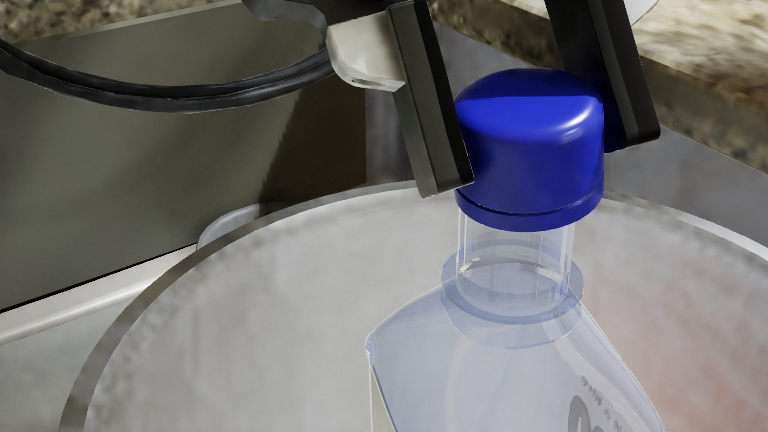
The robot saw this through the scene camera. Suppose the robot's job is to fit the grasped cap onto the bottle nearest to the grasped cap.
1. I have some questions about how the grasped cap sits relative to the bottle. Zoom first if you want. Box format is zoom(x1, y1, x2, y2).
zoom(430, 60, 670, 300)
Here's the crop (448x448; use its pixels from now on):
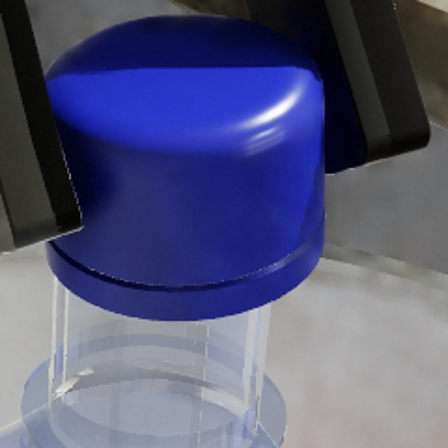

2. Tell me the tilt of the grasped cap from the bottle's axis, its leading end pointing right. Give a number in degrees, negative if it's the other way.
+5

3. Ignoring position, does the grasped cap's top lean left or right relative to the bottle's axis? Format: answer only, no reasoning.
left

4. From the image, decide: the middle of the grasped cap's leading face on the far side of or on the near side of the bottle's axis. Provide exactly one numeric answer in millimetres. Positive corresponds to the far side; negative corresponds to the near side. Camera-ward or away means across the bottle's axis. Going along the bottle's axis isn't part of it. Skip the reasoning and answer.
+1.5

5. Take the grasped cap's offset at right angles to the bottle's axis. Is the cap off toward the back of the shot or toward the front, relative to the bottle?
Toward the back

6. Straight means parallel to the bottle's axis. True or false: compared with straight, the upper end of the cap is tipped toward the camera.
True

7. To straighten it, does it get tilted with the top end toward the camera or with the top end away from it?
Top away

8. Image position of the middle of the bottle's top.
(162, 264)

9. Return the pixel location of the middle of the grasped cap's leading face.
(183, 238)

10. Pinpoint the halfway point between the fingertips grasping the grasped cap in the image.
(197, 212)

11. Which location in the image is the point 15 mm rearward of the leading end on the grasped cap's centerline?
(178, 125)

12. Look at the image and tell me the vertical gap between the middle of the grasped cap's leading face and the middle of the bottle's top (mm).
2.7 mm

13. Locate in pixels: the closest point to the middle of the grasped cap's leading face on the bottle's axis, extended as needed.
(164, 243)

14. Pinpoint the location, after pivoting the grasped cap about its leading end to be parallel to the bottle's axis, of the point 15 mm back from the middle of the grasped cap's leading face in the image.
(191, 119)

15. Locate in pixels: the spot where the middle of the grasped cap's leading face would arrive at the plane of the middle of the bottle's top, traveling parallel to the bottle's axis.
(181, 258)

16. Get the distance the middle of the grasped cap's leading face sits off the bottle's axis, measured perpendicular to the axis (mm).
2.6 mm
